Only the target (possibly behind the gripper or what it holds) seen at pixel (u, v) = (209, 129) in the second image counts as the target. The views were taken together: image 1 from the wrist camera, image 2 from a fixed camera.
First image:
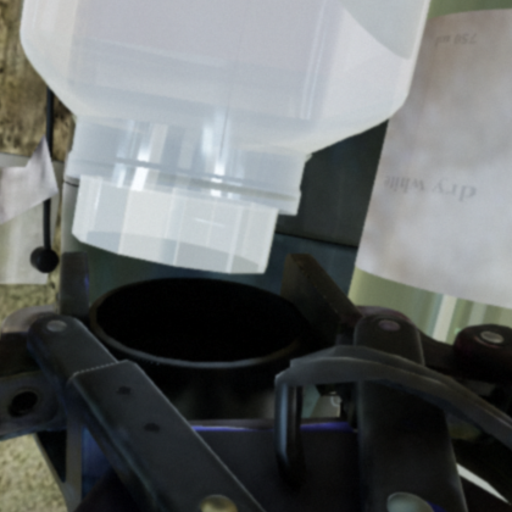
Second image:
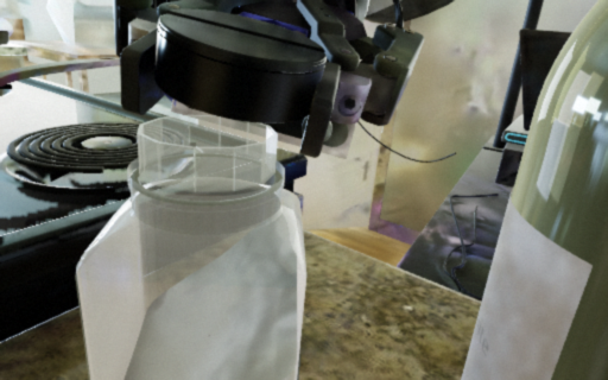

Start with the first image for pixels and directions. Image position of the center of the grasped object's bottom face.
(196,314)
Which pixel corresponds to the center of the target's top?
(169,249)
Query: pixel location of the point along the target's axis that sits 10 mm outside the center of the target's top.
(161,288)
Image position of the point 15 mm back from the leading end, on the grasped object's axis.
(194,368)
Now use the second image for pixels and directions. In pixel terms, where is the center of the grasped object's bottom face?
(237,89)
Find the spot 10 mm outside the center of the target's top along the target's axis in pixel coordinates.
(208,101)
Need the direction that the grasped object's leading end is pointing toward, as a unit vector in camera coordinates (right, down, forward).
[-0.24, 0.83, 0.50]
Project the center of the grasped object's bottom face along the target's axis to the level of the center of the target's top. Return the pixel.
(236,130)
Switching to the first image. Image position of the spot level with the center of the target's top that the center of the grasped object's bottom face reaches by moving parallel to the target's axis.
(207,257)
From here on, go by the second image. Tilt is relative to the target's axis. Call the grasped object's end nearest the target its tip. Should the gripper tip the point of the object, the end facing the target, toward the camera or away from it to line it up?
Toward the camera
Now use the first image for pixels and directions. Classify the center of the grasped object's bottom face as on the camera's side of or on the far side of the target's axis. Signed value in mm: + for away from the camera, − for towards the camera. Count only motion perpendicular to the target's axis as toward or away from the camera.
-0.4
